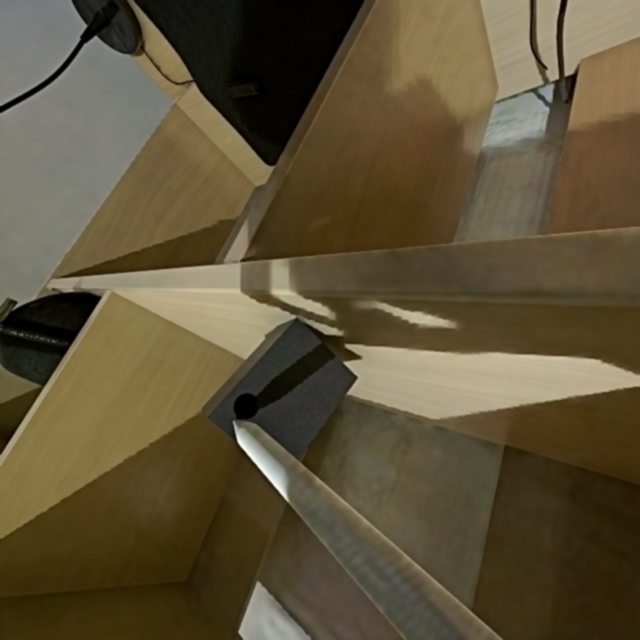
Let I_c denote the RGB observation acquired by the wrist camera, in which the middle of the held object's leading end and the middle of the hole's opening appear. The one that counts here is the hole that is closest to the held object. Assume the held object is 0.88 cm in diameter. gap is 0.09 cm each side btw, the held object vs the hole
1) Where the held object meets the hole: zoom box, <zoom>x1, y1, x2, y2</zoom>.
<zoom>190, 370, 290, 470</zoom>
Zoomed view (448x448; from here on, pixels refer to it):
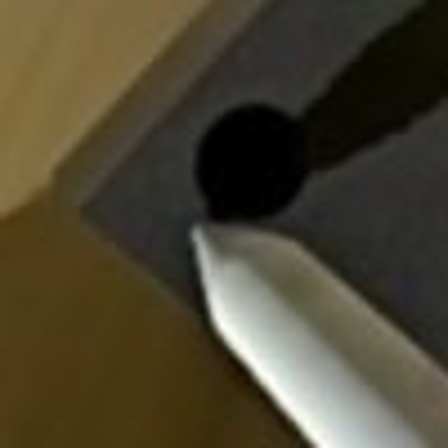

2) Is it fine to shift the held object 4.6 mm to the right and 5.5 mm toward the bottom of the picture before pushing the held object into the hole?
No. That move goes the wrong way. Tilt the held object's back end 8° to the left and 9° toward the top of the picture, pivoting on its leading end. Move the held object 4.6 mm to the right and 5.5 mm toward the top of the picture. Then slide it straight in.
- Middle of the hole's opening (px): (253, 162)
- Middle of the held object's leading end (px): (201, 228)
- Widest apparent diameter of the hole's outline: 122 px
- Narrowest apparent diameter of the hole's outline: 111 px
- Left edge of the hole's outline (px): (194, 165)
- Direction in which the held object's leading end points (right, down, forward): [-0.52, -0.03, 0.85]
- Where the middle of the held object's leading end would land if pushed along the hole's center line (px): (200, 227)
